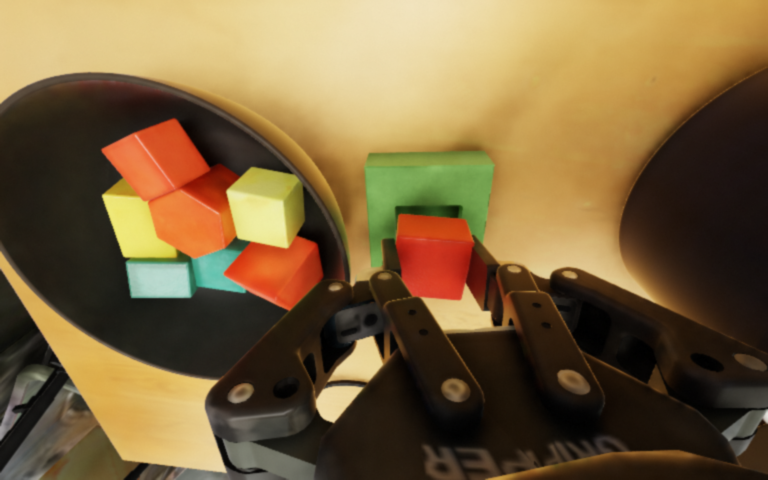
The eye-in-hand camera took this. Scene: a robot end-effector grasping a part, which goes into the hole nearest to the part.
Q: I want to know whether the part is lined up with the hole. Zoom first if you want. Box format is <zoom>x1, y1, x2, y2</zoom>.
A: <zoom>380, 180, 490, 290</zoom>
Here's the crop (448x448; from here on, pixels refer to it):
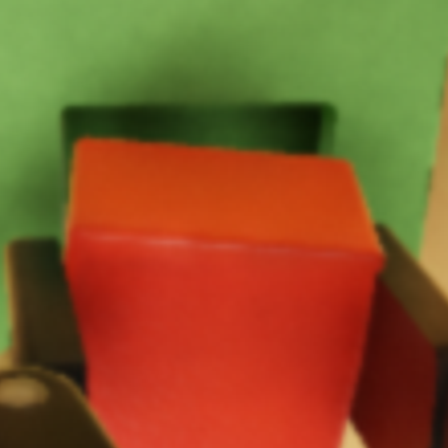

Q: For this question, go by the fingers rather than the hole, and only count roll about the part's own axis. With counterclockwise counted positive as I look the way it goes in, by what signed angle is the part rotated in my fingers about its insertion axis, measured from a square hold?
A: -5°

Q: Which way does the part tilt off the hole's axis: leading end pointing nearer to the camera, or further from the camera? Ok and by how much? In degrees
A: further, 2°

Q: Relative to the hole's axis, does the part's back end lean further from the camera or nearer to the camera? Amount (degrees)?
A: nearer, 2°

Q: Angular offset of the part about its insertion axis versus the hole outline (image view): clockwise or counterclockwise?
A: clockwise

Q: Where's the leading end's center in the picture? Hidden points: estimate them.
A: [196, 262]

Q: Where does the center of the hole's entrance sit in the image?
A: [193, 220]

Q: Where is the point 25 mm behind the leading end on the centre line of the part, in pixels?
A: [207, 368]

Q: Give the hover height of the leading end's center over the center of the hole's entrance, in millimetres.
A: 8.6 mm

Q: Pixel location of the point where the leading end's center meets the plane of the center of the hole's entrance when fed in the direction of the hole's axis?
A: [192, 230]

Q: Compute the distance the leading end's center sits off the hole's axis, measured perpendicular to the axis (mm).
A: 1.5 mm
